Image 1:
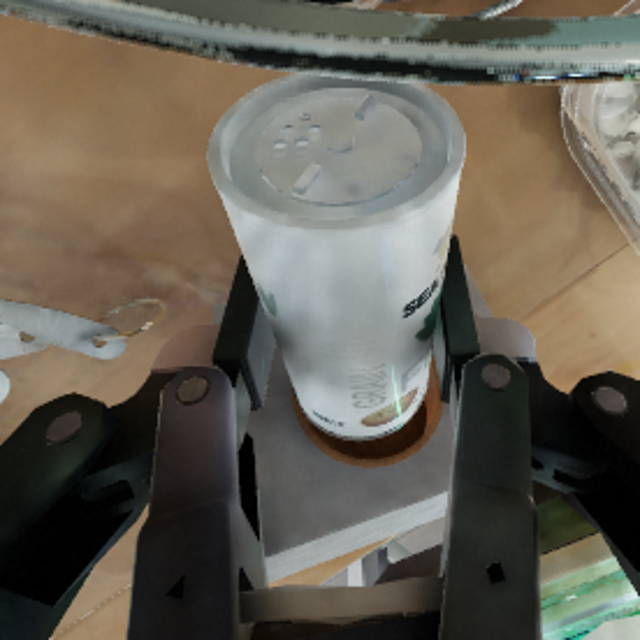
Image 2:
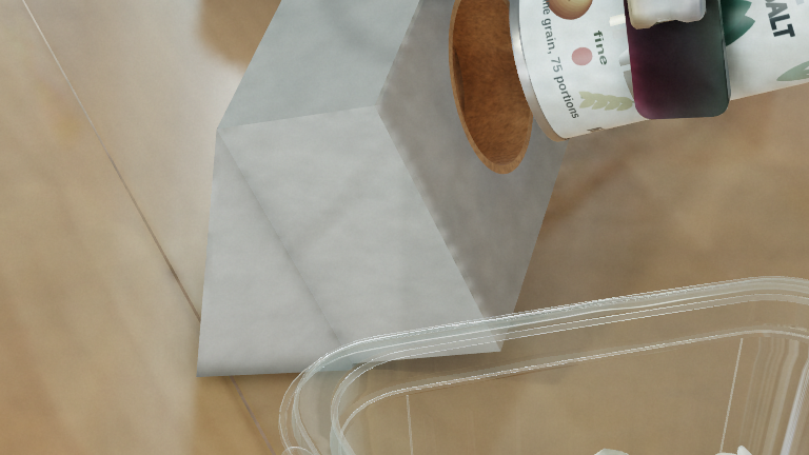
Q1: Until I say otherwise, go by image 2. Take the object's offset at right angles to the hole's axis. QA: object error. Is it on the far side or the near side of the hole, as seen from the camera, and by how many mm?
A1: Far side, 3.3 mm
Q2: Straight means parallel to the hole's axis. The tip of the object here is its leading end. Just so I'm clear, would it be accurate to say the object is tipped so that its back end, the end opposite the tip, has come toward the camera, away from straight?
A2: No
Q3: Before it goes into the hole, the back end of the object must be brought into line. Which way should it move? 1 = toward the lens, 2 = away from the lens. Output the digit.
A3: 1
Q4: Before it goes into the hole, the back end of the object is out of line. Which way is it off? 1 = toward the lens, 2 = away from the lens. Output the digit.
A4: 2
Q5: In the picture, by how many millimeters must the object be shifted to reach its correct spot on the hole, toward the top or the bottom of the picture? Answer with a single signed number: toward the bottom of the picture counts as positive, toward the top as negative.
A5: +1.8 mm
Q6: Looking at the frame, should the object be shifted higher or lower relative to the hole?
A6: Lower
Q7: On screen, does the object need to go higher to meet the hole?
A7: No
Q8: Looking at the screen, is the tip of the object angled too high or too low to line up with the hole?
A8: Too low
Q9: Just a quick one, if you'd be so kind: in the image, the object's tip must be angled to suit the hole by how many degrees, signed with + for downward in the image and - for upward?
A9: -5°
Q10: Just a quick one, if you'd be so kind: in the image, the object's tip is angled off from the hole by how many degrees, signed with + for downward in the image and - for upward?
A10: +5°
